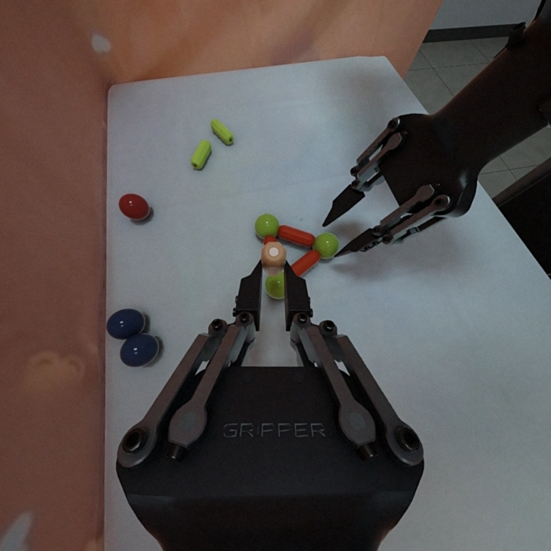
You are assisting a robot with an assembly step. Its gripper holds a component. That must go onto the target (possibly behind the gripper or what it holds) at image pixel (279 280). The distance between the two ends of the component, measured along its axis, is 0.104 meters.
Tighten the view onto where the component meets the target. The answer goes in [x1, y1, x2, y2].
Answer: [230, 230, 330, 330]
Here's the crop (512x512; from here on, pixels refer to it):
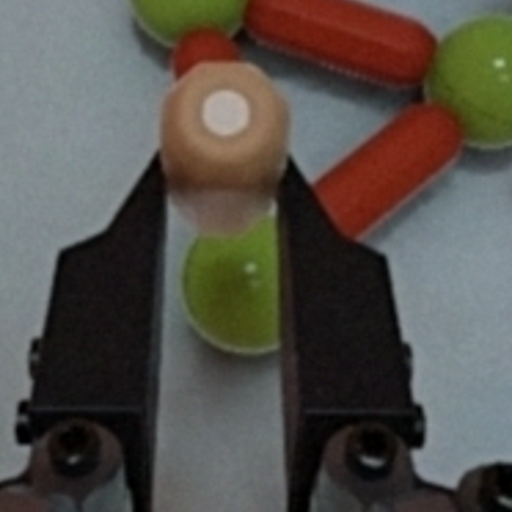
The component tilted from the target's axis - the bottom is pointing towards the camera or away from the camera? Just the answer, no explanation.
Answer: Away
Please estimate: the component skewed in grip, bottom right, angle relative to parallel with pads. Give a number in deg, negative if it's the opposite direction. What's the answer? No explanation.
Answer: 0
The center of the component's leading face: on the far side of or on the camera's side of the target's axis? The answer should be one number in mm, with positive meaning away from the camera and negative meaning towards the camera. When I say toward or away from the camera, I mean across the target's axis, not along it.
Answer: 2.3
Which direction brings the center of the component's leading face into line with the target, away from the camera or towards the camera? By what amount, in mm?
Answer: Towards, 2.3 mm
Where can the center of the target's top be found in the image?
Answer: x=253, y=261
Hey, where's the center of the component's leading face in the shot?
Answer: x=221, y=220
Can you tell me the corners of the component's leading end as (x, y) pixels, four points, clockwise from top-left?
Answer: x=150, y=218, x=223, y=152, x=291, y=223, x=218, y=290
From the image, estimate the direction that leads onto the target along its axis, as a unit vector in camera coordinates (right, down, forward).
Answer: [-0.03, 0.31, 0.95]
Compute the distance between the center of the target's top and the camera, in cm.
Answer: 21.6 cm
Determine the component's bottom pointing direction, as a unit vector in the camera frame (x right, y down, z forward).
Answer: [-0.02, 0.17, 0.99]
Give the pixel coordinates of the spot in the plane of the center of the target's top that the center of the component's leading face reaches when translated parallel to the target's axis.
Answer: x=219, y=247
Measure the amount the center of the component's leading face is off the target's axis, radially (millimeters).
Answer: 8.4 mm
